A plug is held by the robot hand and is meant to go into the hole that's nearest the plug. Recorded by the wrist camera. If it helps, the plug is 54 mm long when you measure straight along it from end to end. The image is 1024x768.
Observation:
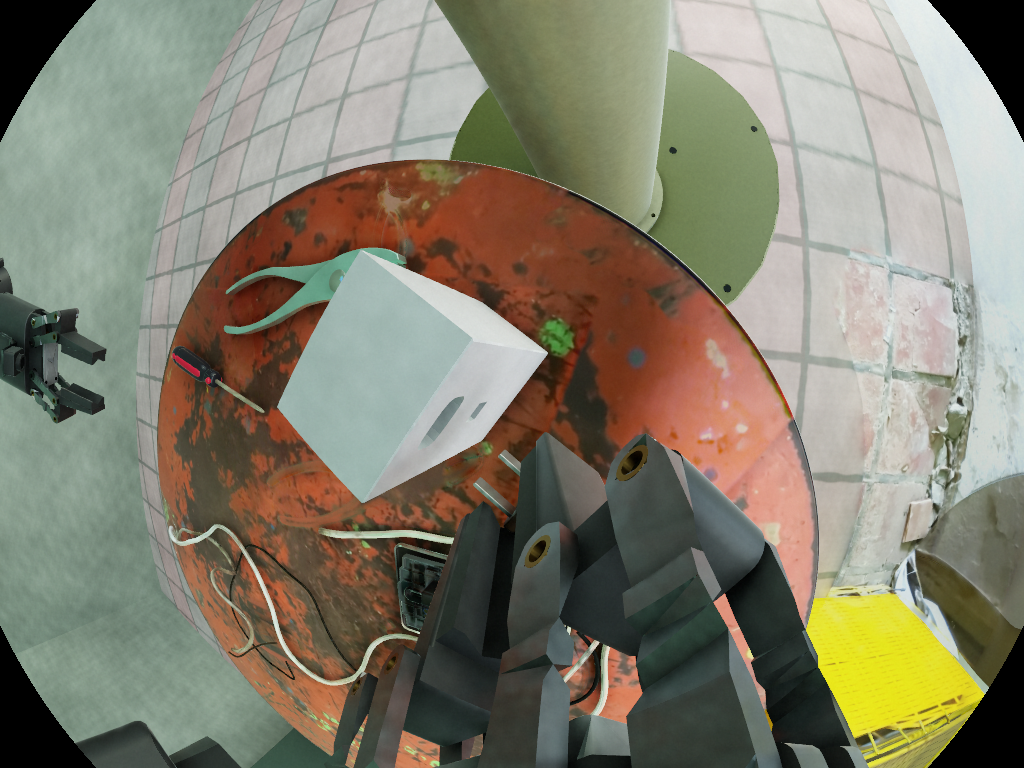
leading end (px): [488, 467]
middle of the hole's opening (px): [441, 423]
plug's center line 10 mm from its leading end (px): [511, 487]
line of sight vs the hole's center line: 75°
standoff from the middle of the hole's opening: 21 mm
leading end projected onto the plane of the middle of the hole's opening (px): [440, 424]
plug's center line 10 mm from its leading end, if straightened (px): [512, 487]

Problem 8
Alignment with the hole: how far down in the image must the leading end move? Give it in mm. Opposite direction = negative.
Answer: -1

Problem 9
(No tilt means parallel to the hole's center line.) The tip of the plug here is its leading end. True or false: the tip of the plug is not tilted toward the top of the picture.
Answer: False

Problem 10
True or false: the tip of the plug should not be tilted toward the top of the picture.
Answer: True

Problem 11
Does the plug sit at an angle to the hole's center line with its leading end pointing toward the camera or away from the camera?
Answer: toward

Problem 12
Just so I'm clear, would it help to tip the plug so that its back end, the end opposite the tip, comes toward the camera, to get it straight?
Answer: Yes

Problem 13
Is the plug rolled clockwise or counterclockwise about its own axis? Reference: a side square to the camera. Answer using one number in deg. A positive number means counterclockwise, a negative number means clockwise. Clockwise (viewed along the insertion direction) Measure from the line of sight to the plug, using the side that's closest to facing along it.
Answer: 23

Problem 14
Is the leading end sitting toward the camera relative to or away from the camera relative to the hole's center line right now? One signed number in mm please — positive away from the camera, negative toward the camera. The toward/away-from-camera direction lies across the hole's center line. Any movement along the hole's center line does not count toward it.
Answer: 0
